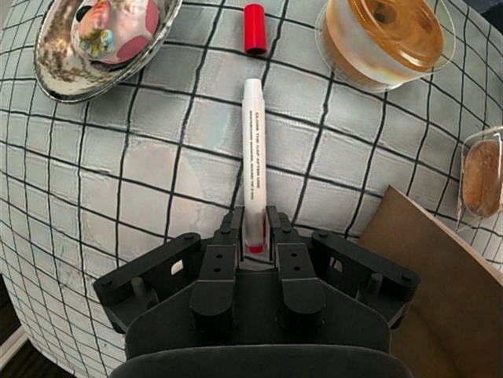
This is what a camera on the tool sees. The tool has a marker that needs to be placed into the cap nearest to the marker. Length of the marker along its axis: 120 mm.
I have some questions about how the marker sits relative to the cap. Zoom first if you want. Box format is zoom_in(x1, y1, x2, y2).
zoom_in(180, 30, 300, 150)
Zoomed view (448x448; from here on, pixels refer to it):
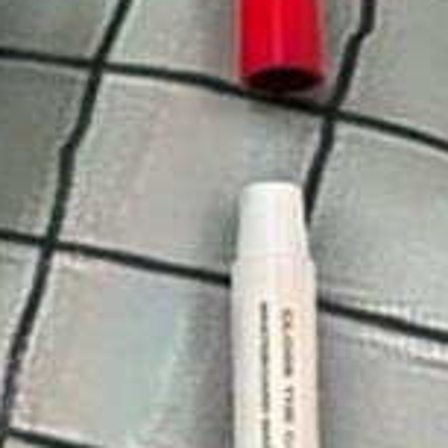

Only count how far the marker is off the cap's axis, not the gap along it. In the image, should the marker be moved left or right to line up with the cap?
Right

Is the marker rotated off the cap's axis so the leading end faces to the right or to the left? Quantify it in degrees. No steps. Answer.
Right, 0.6°

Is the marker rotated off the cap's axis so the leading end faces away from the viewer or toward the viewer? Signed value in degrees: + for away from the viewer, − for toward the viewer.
2.5

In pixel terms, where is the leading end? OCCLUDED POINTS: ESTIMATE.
[271, 190]

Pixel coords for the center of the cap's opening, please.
[282, 80]

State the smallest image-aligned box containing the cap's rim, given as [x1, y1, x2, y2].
[246, 67, 318, 93]

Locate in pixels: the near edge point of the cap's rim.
[282, 67]

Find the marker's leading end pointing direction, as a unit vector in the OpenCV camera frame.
[-0.02, -0.99, -0.17]

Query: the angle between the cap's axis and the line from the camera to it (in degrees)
67.8°

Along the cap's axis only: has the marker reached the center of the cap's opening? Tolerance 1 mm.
No

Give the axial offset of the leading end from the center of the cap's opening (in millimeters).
21.9 mm

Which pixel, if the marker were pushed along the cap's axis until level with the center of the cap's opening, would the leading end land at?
[267, 81]

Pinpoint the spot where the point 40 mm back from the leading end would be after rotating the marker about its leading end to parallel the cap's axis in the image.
[278, 406]
